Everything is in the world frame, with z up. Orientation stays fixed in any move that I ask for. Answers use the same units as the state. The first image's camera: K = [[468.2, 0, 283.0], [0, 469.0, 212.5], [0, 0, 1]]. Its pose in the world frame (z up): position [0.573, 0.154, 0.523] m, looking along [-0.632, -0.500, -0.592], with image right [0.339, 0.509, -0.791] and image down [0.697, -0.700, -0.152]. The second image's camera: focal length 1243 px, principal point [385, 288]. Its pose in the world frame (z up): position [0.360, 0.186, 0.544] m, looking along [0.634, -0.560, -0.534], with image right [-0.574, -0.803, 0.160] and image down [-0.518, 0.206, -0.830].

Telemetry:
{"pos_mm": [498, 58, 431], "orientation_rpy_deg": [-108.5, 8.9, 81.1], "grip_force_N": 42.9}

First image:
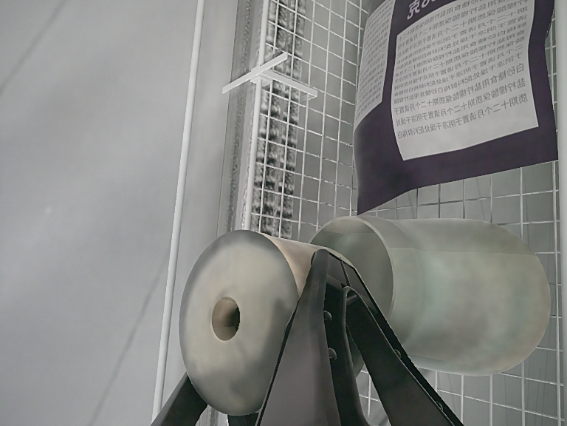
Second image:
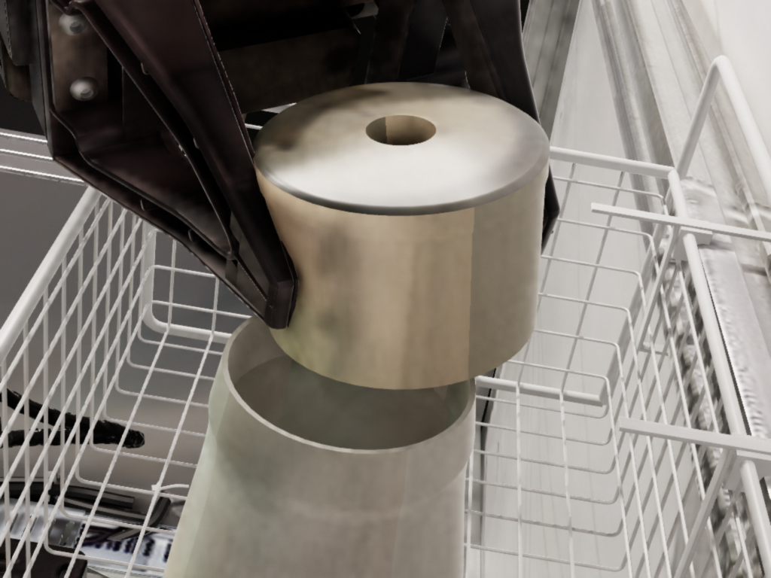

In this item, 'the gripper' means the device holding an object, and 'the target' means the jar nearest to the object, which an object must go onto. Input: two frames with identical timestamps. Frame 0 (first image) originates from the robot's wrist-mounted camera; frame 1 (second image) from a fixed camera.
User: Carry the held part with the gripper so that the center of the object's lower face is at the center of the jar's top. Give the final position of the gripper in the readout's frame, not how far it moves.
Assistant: [493, 72, 424]
